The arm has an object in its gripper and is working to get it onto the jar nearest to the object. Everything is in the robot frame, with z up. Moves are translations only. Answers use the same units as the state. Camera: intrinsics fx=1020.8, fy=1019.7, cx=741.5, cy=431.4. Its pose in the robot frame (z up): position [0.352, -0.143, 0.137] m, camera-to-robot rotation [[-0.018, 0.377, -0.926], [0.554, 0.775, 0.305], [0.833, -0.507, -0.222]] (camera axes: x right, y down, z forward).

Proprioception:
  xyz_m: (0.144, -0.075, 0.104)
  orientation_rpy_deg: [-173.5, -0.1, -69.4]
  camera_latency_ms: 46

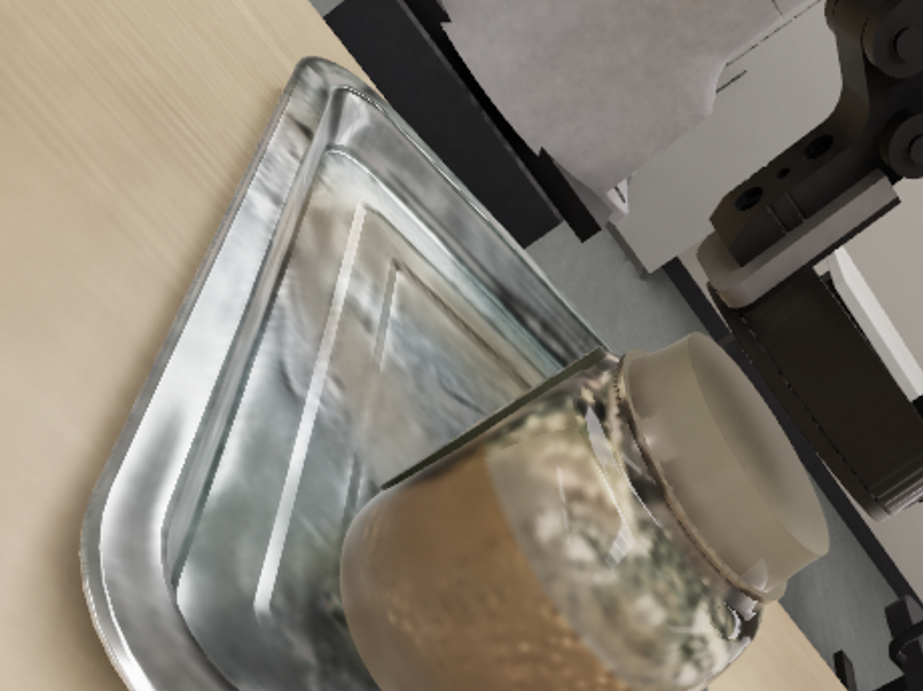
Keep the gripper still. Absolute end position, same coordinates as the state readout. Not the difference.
(0.144, -0.075, 0.104)
